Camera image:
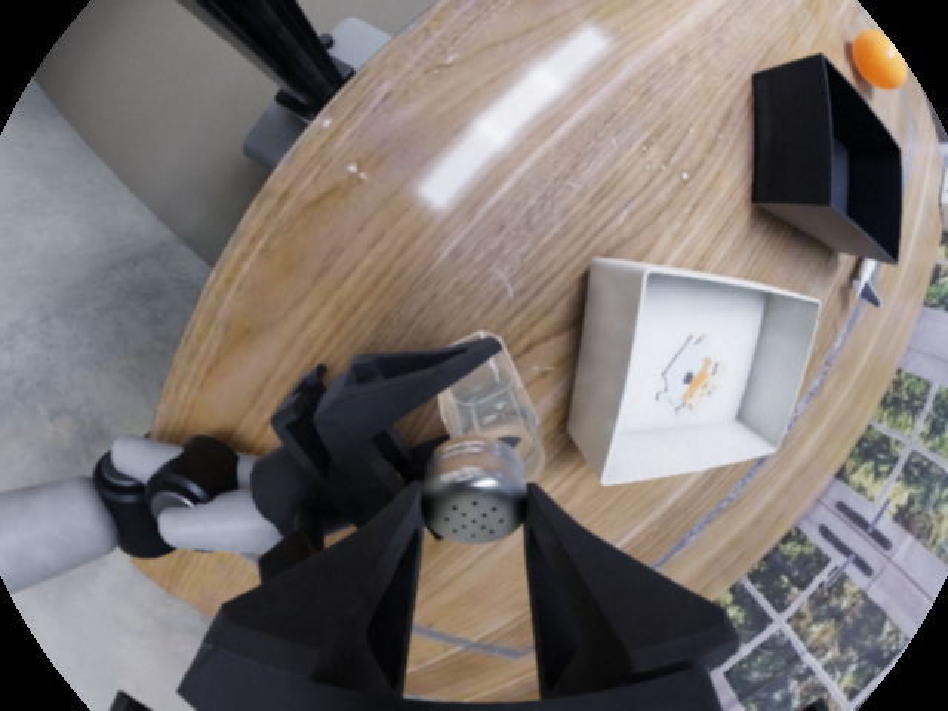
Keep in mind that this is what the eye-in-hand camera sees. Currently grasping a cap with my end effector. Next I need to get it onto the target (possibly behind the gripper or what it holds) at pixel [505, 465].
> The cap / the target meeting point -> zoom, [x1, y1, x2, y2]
[290, 310, 580, 600]
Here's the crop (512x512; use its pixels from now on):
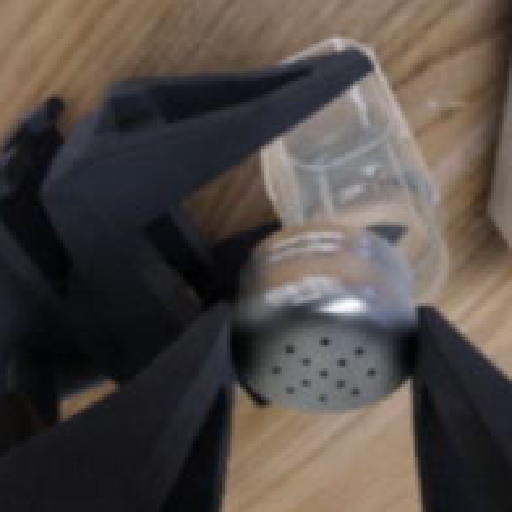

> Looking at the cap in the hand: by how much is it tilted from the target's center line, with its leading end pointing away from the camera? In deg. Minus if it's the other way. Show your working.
Leading end at [325, 288]
20 mm back along its center line: [324, 368]
If it were straight, that would be at [338, 359]
The difference has a component of 6.6 px away from the camera
At about 4.09 px/mm, that's 6.6 / 4.09 = 1.6 mm
Its back end leans asin(1.6 / 20) = 5° that way, so its leading end points towards the camera
So: -5

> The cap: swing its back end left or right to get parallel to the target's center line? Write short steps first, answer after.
Leading end at [325, 288]
20 mm back along its center line: [324, 368]
If it were straight, that would be at [338, 359]
The difference has a component of 16.3 px left
At about 5.94 px/mm, that's 16.3 / 5.94 = 2.7 mm
Its back end leans asin(2.7 / 20) = 8° that way, so its leading end points right
So: Right

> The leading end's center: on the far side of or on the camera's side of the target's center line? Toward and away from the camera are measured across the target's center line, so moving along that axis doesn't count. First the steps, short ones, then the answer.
Leading end at [325, 288], target at [379, 274]
Gap along the axis ≈ 5.6 mm
Pushed straight on, it lands at [322, 271]
Its miss has a component of 16.1 px towards the camera
Scale that way ≈ 3.88 px/mm
Offset = 16.1 / 3.88 = 4.1 mm
So: Camera's side
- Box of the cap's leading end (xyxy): [239, 221, 411, 344]
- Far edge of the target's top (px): [389, 327]
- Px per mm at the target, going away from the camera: 3.8
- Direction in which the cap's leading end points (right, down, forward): [0.01, -0.43, 0.90]
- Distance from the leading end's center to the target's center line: 11.7 mm
